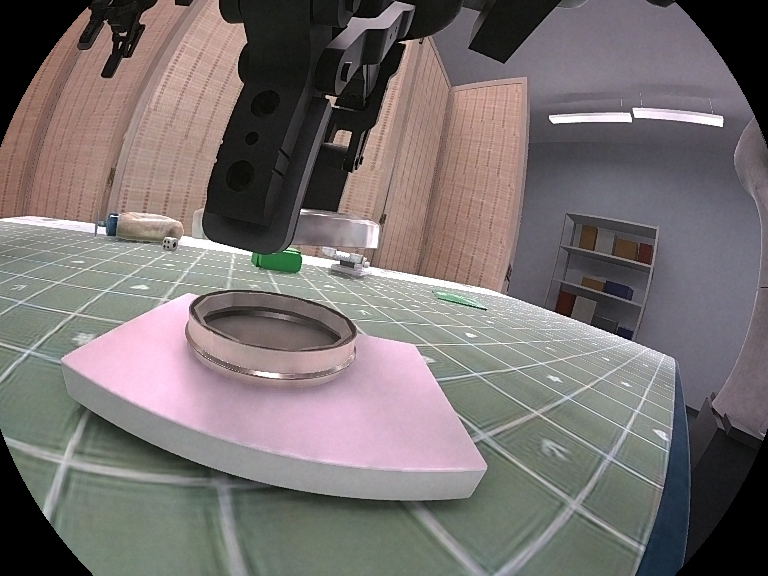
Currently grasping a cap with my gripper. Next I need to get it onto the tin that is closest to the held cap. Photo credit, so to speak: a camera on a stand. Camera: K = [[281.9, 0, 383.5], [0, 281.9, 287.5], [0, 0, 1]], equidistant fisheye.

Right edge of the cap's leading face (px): (374, 247)
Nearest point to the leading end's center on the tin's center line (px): (286, 241)
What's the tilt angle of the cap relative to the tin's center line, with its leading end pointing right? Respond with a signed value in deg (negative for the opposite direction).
7.2
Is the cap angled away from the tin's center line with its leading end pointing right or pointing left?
Right
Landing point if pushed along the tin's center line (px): (273, 312)
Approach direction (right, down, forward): [-0.23, 0.96, 0.15]
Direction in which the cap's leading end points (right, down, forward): [-0.10, 0.98, 0.17]
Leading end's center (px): (285, 240)
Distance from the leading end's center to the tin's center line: 0.6 mm
